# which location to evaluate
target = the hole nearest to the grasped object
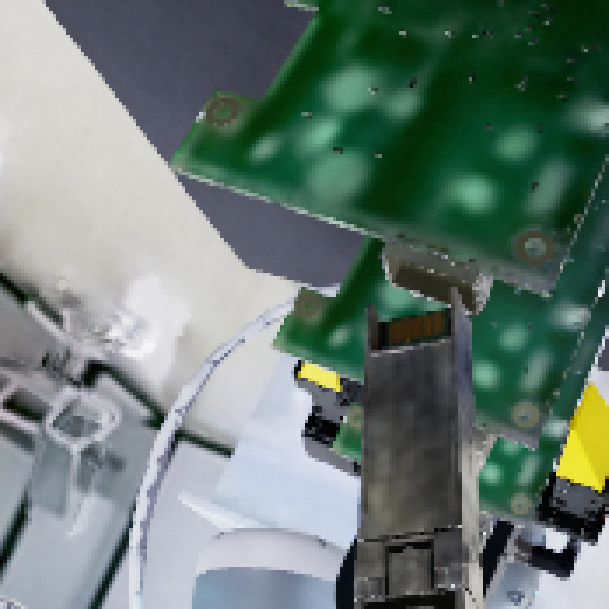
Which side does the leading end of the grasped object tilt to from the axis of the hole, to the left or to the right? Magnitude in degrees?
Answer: 18° left

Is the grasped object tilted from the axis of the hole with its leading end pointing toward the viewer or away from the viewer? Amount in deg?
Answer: 24° away

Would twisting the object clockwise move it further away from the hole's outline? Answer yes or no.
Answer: No

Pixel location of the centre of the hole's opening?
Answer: [431, 284]

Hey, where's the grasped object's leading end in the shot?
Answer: [419, 310]

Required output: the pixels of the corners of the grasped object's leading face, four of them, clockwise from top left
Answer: [365, 301], [457, 282], [471, 320], [384, 337]

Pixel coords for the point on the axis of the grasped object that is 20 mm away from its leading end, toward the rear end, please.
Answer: [419, 421]

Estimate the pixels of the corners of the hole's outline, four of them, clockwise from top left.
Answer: [384, 254], [473, 285], [476, 314], [391, 284]

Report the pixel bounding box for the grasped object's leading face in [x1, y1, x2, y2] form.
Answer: [365, 282, 471, 337]

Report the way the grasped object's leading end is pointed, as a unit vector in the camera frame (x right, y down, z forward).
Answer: [-0.01, -0.81, 0.58]

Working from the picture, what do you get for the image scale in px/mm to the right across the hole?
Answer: 6.8

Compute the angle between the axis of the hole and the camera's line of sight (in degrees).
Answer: 68

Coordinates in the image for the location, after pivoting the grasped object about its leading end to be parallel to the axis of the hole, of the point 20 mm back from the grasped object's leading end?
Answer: [363, 431]

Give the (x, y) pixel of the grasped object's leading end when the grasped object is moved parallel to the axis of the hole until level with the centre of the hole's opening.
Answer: [431, 286]
